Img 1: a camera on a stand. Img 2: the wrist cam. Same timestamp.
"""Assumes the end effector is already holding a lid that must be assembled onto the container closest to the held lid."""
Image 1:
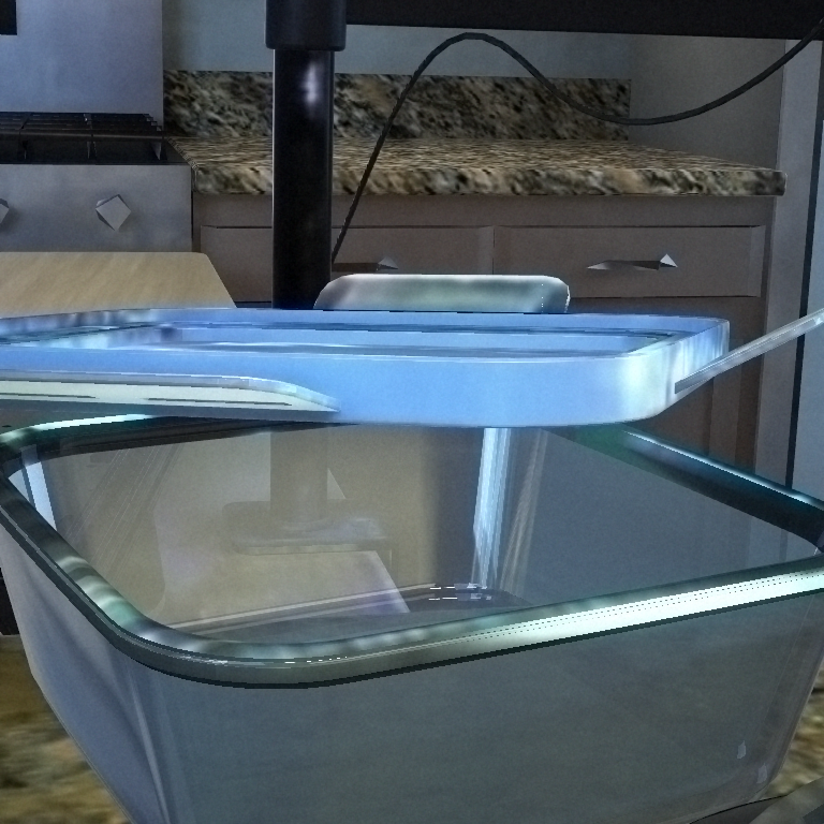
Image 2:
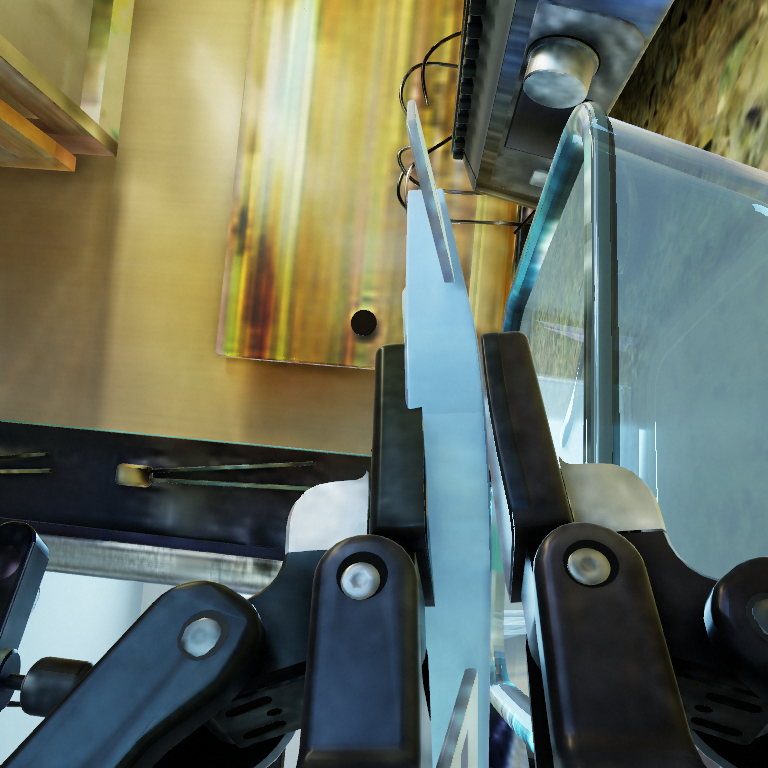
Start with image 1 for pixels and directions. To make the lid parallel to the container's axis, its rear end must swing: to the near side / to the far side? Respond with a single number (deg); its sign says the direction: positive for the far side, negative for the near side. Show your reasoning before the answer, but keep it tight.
Leading end at (315, 376)
20 mm back along its center line: (315, 288)
If it were straight, that would be at (316, 289)
The difference has a component of 1.8 px to the far side
At about 0.71 px/mm, that's 1.8 / 0.71 = 2.5 mm
Its rear end leans asin(2.5 / 20) = 7° that way, so its leading end points to the near side
=> -7

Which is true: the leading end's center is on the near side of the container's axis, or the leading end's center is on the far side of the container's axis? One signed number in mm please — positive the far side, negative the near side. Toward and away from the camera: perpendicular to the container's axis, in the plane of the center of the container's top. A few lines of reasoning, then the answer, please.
Image 1: leading end at (315, 376), container at (392, 480)
Image 2: leading end at (458, 508), container at (520, 446)
Let g be the gap along the axis, d the offset away from image 1's camera, and s the offset to the right in image 1
s ≈ -17.5 mm
In image 1 it looks 23.2 mm out along the axis: 0.96 g + 0.28 d + 0.01 s = 23.2
In image 2 it looks 20.4 mm across the axis (down is positive): 0.98 d - 0.21 s = 20.4
Solving: g = 19.4 mm, d = 17.1 mm
=> 17.1

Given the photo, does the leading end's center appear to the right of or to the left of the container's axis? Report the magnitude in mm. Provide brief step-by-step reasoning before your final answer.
Leading end at (315, 376), container at (392, 480)
Gap along the axis ≈ 19.3 mm
Pushed straight on, it lands at (314, 458)
Its miss has a component of 77.9 px left
Scale that way ≈ 4.46 px/mm
Offset = 77.9 / 4.46 = 17.5 mm
=> Left, 17.5 mm

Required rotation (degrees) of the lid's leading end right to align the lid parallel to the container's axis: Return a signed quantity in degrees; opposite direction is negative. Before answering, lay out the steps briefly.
Leading end at (315, 376)
20 mm back along its center line: (315, 288)
If it were straight, that would be at (316, 289)
The difference has a component of 1.6 px left
At about 4.47 px/mm, that's 1.6 / 4.47 = 0.4 mm
Its rear end leans asin(0.4 / 20) = 1° that way, so its leading end points right
=> -1
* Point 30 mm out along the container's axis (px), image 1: (395, 346)
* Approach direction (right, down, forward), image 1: [-0.02, 0.97, 0.23]
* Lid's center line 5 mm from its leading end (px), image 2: (441, 509)
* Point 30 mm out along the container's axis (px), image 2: (428, 437)
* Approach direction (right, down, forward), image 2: [0.99, 0.09, -0.06]
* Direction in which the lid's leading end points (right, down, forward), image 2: [1.00, -0.04, -0.06]
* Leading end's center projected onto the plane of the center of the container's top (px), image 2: (522, 515)
